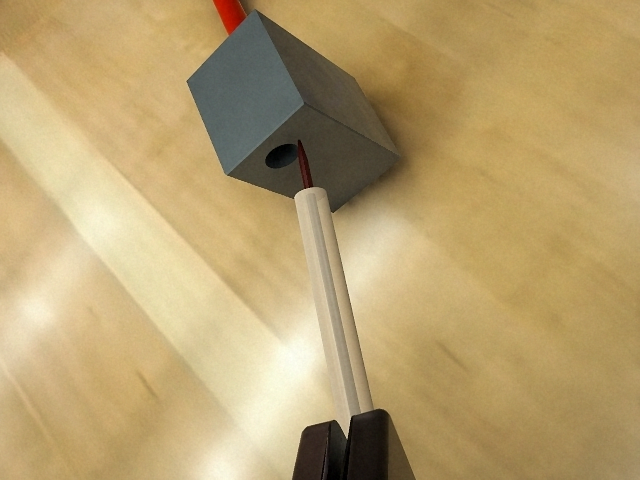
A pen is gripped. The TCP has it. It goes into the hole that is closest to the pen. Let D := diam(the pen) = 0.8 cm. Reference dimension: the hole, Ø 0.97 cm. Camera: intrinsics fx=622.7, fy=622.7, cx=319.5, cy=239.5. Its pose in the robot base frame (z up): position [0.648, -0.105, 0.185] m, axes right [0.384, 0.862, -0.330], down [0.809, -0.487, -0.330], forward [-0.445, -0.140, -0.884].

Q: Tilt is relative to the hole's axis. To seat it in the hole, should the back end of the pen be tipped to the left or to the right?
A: right
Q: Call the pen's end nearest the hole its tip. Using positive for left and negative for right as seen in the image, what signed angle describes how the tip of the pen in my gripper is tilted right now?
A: -12.7°
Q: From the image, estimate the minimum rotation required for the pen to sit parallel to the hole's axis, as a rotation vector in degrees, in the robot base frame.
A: [0, -1, 13]
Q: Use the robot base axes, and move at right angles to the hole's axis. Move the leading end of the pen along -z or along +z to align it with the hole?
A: -z
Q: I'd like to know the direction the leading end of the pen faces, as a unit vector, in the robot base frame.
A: [-0.97, 0.22, 0.02]
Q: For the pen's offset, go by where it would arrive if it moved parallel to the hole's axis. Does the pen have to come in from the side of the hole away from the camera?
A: No
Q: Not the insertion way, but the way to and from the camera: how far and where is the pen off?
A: 5 mm too close to the camera
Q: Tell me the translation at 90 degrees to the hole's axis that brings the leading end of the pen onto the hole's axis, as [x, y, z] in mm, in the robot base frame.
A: [0.0, -6.3, -4.2]
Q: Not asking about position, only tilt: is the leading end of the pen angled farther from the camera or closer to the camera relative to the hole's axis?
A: closer
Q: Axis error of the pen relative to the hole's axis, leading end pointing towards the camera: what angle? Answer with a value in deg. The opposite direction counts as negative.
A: +2.6
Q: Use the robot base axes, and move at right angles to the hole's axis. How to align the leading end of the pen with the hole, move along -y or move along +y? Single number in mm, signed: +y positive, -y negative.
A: -6
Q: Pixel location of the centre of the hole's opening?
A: [282, 156]
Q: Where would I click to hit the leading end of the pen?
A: [299, 140]
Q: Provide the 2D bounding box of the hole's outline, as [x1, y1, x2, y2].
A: [265, 143, 299, 168]
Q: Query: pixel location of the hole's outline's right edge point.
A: [299, 148]
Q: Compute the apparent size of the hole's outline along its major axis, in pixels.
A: 37
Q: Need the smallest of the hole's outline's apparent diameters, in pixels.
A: 21
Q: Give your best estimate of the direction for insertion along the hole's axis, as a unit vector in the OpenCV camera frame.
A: [-0.38, -0.81, 0.45]
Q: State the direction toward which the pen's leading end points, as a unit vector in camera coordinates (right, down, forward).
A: [-0.19, -0.90, 0.39]
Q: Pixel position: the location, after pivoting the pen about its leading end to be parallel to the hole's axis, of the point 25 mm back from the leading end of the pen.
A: [338, 218]
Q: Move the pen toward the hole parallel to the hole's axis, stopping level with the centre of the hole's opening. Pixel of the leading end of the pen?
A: [297, 136]
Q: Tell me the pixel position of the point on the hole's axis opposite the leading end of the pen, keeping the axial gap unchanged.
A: [284, 160]
